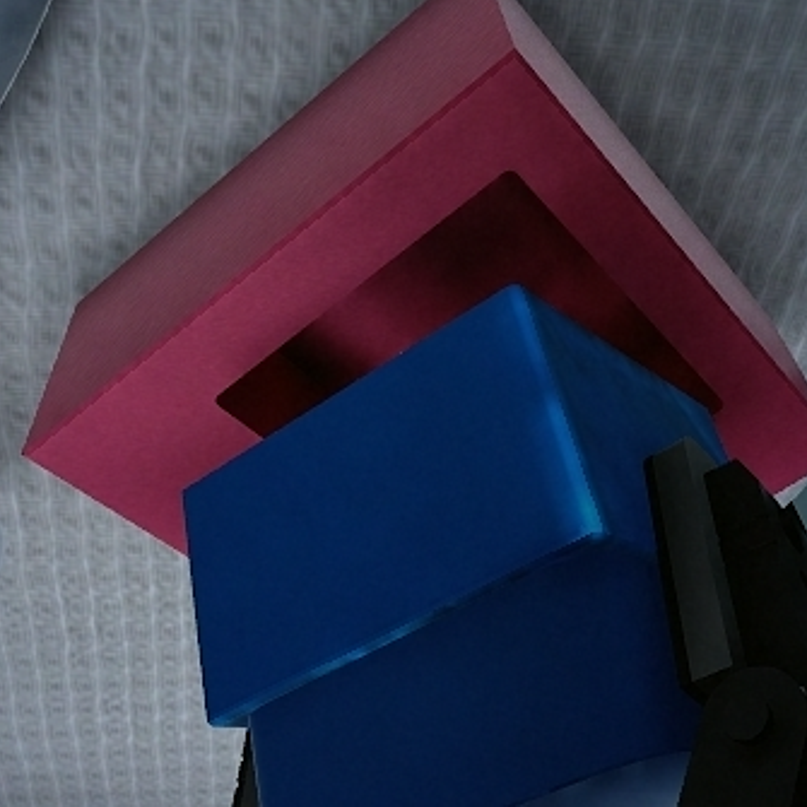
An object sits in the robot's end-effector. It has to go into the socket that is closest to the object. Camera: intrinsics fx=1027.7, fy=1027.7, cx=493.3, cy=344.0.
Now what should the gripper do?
Swing the object's tail end 6.1° left and 22.2° closer to the camera, pivoting on its leading end. Shift the object 4.0 mm right and 7.1 mm farther from the camera. Then slide it straight in.
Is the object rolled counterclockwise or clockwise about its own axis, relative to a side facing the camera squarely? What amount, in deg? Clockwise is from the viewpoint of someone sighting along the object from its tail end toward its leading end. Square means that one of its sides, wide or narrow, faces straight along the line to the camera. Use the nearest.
29.7° counterclockwise
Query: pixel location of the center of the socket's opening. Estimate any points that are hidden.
(479, 403)
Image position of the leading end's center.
(463, 448)
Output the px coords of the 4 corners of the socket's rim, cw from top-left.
(211, 400), (510, 166), (727, 406), (456, 579)
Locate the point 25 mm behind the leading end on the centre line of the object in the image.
(502, 591)
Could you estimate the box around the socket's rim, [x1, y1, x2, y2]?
[211, 166, 727, 579]
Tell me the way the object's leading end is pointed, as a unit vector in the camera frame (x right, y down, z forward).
[-0.25, -0.82, 0.51]
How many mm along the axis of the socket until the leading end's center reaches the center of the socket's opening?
19.4 mm
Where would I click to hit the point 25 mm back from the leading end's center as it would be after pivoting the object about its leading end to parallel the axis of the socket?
(480, 563)
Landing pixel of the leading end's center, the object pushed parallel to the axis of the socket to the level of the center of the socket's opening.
(453, 376)
